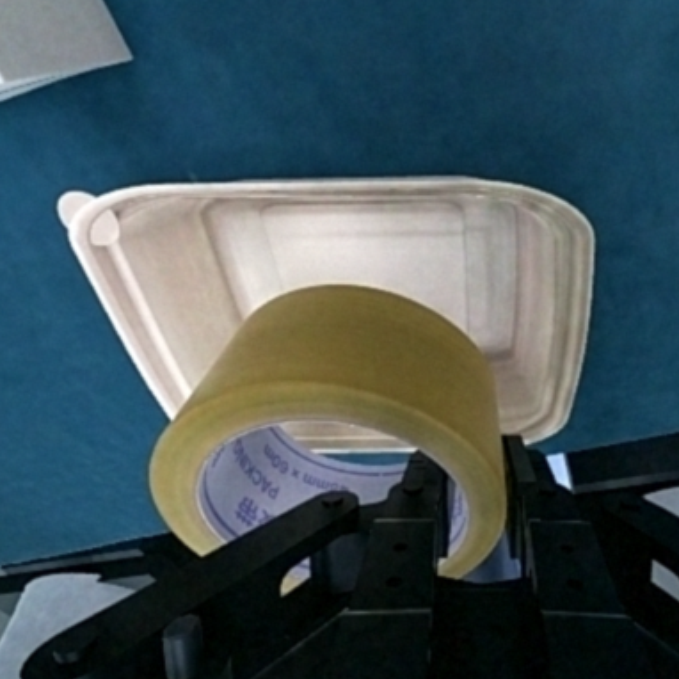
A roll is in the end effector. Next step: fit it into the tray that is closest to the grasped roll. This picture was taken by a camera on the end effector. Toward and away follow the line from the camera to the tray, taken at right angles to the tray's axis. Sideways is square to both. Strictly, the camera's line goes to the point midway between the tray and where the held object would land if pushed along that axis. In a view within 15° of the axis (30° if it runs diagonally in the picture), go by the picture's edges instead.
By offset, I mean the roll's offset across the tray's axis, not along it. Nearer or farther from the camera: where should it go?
nearer

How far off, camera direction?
7.0 mm too far from the camera.
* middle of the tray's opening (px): (354, 345)
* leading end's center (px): (364, 399)
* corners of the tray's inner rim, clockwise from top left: (55, 194), (595, 185), (556, 447), (195, 450)
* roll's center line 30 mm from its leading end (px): (347, 462)
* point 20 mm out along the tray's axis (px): (343, 377)
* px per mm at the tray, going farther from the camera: 1.9
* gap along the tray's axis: 21.2 mm
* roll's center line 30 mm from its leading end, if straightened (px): (347, 463)
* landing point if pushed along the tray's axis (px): (373, 364)
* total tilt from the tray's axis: 1°
